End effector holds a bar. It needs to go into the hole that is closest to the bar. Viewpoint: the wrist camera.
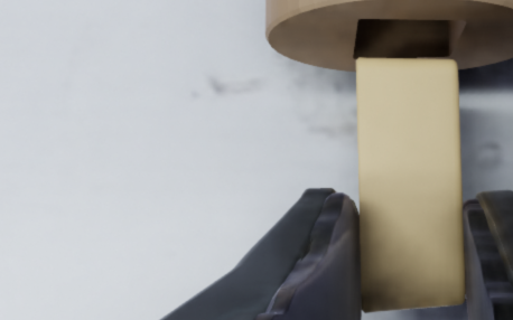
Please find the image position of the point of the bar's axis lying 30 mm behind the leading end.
(413, 265)

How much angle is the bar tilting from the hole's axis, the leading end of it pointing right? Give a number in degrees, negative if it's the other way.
-0.7

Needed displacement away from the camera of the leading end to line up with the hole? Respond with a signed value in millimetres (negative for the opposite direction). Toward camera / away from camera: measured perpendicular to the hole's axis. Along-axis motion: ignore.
-2.1

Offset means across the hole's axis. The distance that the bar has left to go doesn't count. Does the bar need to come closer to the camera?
Yes.

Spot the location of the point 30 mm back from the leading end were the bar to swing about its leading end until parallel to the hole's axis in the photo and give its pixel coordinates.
(410, 265)

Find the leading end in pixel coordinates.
(406, 63)

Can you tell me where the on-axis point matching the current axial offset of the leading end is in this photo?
(407, 60)

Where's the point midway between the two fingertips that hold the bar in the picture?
(409, 180)

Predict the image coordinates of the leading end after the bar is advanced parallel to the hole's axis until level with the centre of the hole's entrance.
(405, 44)

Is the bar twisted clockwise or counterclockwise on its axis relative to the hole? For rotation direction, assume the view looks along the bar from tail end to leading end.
counterclockwise

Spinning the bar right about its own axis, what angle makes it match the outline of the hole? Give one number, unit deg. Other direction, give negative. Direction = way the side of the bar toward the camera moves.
4.5

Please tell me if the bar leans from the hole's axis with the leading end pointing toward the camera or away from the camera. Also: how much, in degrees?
toward, 7.2 degrees

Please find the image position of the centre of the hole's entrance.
(406, 40)

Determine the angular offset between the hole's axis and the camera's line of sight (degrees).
74.2 degrees

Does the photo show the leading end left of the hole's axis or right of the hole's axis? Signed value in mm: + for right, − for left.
-0.2
